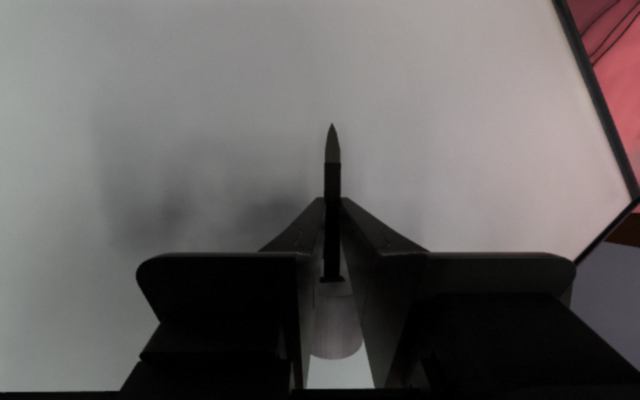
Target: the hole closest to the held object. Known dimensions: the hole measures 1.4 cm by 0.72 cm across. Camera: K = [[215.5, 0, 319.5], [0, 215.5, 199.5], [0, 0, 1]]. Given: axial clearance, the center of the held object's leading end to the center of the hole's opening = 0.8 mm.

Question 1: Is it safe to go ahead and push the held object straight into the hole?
No. Twist the held object 4.7° anticlockwise, as seen from its tail end. Then slide it straight in.
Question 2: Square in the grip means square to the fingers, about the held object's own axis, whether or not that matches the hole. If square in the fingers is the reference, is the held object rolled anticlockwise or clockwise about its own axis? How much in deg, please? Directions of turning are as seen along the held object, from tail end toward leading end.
Unclear from this view: probably between 0.0° and 29.0° anticlockwise. I'd look again from closer, or from another side.
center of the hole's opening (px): [331, 279]
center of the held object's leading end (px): [331, 277]
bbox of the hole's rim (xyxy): [317, 275, 346, 283]
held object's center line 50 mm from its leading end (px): [332, 182]
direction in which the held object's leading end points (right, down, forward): [-0.01, 1.00, 0.07]
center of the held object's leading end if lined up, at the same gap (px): [331, 277]
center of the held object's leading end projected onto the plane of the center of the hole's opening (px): [331, 279]
